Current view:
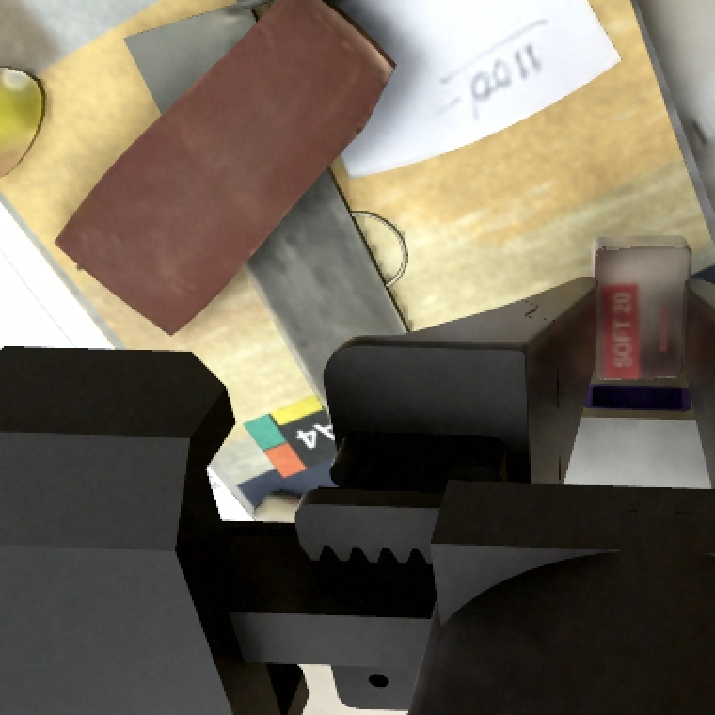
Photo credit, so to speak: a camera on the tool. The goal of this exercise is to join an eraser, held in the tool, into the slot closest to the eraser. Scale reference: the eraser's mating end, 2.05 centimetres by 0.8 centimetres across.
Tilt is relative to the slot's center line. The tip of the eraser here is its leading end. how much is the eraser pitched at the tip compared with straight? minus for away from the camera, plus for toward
+5°
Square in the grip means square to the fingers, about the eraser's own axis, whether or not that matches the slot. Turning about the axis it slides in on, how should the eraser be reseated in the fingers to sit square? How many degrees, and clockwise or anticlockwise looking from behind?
7 degrees clockwise
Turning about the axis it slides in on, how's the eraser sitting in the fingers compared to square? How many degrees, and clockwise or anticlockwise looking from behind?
7 degrees anticlockwise
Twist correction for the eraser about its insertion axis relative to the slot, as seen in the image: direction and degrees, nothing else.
clockwise 7°
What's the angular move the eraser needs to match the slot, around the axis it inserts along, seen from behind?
7 degrees clockwise
